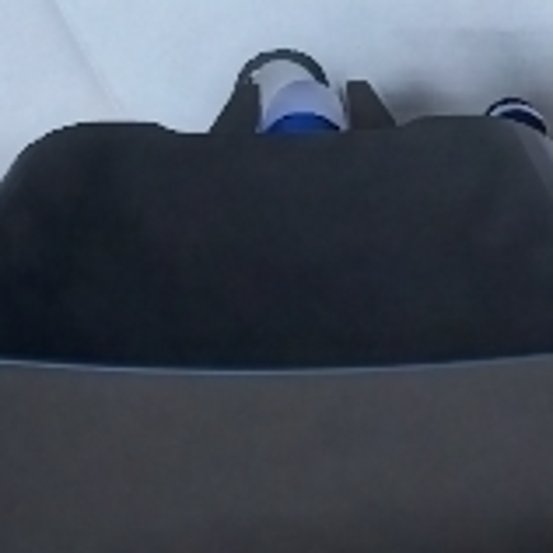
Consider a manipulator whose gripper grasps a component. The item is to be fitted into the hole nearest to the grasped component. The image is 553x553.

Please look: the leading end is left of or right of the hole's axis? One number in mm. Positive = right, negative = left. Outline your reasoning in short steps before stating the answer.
Leading end at (305, 117), hole at (281, 99)
Gap along the axis ≈ 4.4 mm
Pushed straight in, it lands at (308, 114)
Its miss has a component of 26.8 px right
Scale that way ≈ 4.59 px/mm
Offset = 26.8 / 4.59 = 5.8 mm
=> 5.8

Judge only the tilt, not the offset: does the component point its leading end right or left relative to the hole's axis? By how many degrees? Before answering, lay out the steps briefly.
Leading end at (305, 117)
10 mm back along its center line: (304, 124)
If it were straight, that would be at (297, 123)
The difference has a component of 7.1 px right
At about 4.94 px/mm, that's 7.1 / 4.94 = 1.4 mm
Its tail end leans asin(1.4 / 10) = 8° that way, so its leading end points left
=> 8° left

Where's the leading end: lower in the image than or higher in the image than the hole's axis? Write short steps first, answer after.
Leading end at (305, 117), hole at (281, 99)
Gap along the axis ≈ 4.4 mm
Pushed straight in, it lands at (308, 114)
Its miss has a component of 14.2 px down in the image
Scale that way ≈ 4.55 px/mm
Offset = 14.2 / 4.55 = 3.1 mm
=> Lower

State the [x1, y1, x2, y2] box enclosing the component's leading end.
[267, 79, 343, 154]

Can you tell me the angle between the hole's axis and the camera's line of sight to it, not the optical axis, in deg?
12

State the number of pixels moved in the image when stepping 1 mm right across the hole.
4.6
